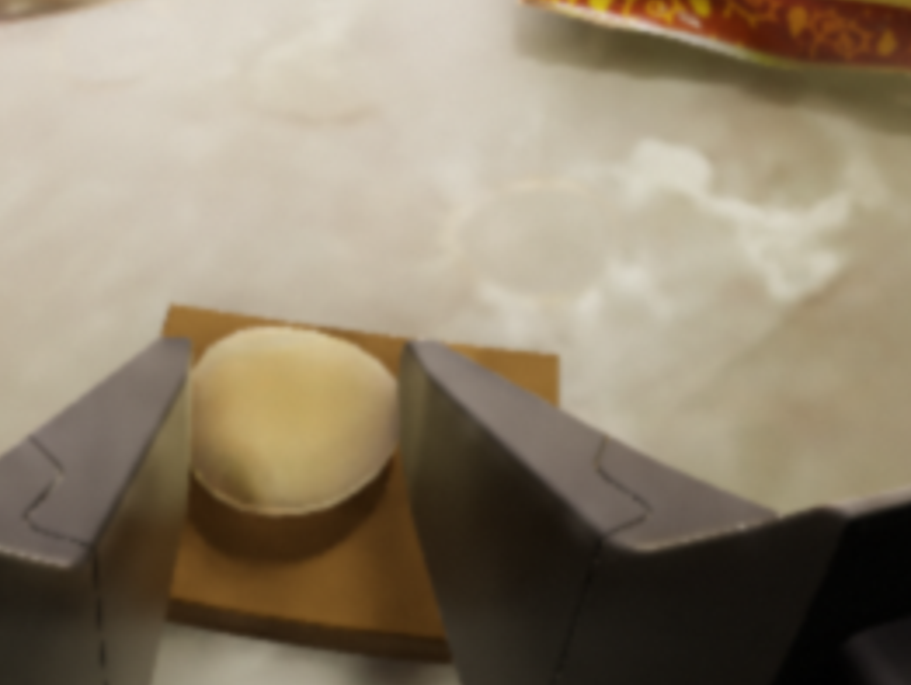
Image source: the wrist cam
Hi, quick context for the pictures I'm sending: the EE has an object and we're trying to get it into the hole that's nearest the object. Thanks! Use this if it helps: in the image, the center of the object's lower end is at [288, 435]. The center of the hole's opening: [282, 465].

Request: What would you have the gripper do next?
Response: Swing the object's top 2 deg left and 10 deg towards the camera, pivoting on its bottom. Shift the object 2.6 mm away from the camera. Then push it straight in.
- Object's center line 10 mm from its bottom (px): [294, 386]
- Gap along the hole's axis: 15.1 mm
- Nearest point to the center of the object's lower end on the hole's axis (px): [284, 417]
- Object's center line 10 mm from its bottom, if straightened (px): [290, 398]
